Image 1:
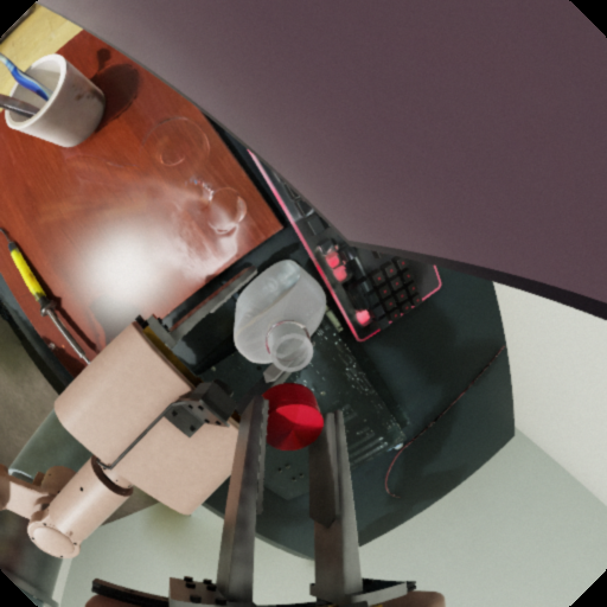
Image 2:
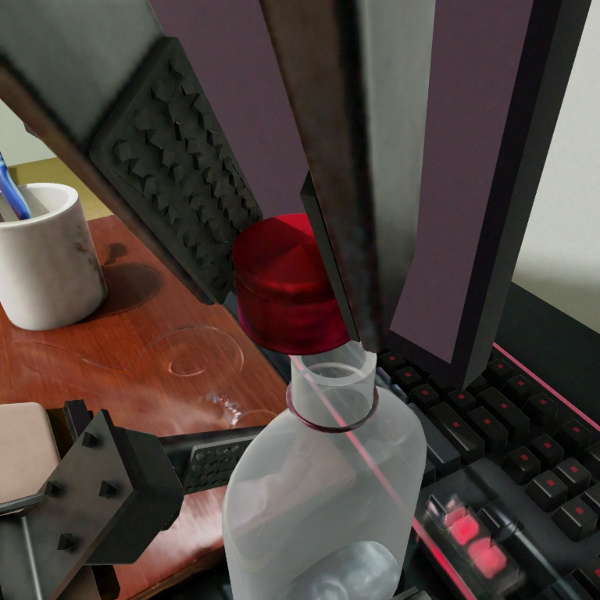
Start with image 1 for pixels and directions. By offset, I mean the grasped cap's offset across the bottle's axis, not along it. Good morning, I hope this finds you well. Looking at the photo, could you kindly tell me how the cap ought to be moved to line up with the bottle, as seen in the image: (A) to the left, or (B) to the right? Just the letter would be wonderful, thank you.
B

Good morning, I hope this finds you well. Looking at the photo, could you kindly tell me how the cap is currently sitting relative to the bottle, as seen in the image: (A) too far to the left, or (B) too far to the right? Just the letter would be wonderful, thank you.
A

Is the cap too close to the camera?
No.

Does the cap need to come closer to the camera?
Yes.

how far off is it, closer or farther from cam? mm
farther, 14.2 mm
